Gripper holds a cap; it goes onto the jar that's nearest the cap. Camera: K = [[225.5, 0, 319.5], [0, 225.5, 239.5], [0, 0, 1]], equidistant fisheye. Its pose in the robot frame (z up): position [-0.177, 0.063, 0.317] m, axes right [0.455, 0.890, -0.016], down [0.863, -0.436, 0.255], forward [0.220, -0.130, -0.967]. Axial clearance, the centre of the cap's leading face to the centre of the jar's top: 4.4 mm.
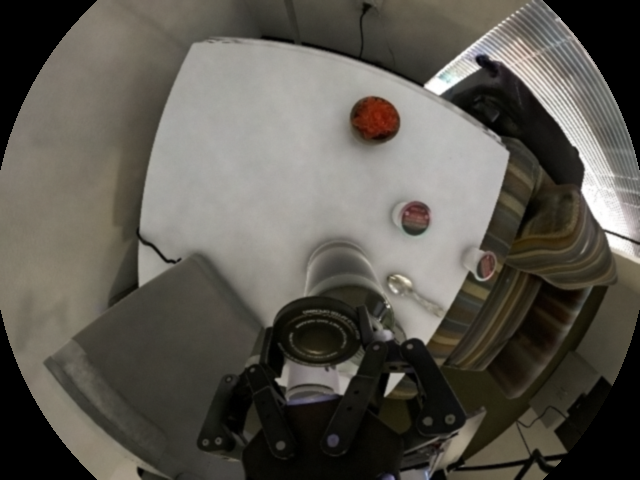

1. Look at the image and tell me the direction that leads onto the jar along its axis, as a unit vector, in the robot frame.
[0.00, 0.00, -1.00]

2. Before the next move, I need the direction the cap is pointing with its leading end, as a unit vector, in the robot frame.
[-0.10, 0.04, -0.99]

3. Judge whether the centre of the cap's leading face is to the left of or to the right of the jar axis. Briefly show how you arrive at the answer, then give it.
Leading end at (318, 331), jar at (351, 349)
Gap along the axis ≈ 4.4 mm
Pushed straight on, it lands at (318, 328)
Its miss has a component of 31.4 px to the left
Scale that way ≈ 1.27 px/mm
Offset = 31.4 / 1.27 = 24.7 mm
Final answer: Left

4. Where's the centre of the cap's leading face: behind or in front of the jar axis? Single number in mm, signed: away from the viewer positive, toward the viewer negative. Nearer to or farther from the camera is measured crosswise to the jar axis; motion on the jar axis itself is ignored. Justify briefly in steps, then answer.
Leading end at (318, 331), jar at (351, 349)
Gap along the axis ≈ 4.4 mm
Pushed straight on, it lands at (318, 328)
Its miss has a component of 23.5 px toward the viewer
Scale that way ≈ 0.94 px/mm
Offset = 23.5 / 0.94 = 25.0 mm
Final answer: -25.0

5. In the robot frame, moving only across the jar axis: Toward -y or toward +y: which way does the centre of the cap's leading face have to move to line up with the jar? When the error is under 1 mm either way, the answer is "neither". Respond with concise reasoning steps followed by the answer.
Move to the right ≈ 24.6 mm, along [0.38, 0.93, 0.00]
Move away from the viewer ≈ 24.9 mm, along [0.93, -0.38, 0.00]
y: 24.6 × 0.93 + 24.9 × -0.38 = 13.4 mm
Final answer: +y

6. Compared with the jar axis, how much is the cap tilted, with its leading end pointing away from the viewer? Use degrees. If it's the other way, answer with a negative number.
-6

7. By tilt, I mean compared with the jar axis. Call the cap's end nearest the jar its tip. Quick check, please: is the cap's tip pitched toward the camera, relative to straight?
Yes

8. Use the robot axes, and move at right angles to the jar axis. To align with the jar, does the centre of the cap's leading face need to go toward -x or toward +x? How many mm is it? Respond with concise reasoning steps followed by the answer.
Move to the right ≈ 24.6 mm, along [0.38, 0.93, 0.00]
Move away from the viewer ≈ 24.9 mm, along [0.93, -0.38, 0.00]
x: 24.6 × 0.38 + 24.9 × 0.93 = 32.5 mm
Final answer: 32.5 mm +x

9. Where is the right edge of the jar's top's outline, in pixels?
(387, 345)

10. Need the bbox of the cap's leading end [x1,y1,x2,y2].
[273, 295, 363, 359]

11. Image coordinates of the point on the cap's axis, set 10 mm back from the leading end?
(317, 341)

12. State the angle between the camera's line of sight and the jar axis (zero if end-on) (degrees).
43

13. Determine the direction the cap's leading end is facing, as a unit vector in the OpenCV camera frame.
[0.01, -0.36, 0.93]

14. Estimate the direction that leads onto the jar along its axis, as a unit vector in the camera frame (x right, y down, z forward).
[0.02, -0.26, 0.97]

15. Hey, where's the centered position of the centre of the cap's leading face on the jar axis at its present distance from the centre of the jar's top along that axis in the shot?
(351, 353)

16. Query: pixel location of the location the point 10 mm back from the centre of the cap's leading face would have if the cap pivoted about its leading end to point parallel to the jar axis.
(317, 340)
